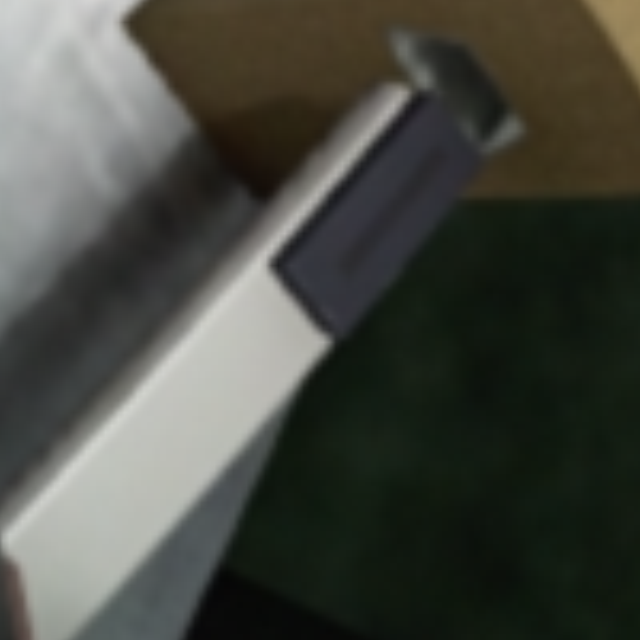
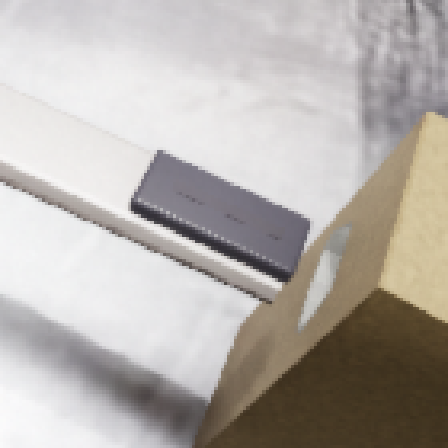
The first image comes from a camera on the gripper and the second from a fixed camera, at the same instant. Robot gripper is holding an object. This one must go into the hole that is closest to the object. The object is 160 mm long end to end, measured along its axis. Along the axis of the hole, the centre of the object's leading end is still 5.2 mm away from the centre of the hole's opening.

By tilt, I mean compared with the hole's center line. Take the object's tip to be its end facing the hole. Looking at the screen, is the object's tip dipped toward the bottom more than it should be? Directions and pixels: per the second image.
No
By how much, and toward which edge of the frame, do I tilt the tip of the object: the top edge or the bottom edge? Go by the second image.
3° toward the bottom edge
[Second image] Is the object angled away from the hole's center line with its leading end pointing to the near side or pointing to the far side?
Near side
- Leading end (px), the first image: [436, 123]
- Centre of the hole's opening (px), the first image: [459, 91]
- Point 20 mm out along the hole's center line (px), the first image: [365, 212]
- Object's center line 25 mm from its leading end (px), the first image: [304, 280]
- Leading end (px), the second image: [296, 258]
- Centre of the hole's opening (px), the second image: [325, 271]
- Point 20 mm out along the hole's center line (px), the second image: [217, 214]
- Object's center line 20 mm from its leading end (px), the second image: [184, 207]
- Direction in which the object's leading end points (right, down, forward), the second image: [0.91, 0.42, 0.02]
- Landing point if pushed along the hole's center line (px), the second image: [324, 273]
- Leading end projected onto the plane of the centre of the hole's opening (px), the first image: [459, 93]
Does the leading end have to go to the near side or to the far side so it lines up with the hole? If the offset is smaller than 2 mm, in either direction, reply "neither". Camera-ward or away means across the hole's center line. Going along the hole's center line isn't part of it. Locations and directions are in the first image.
neither
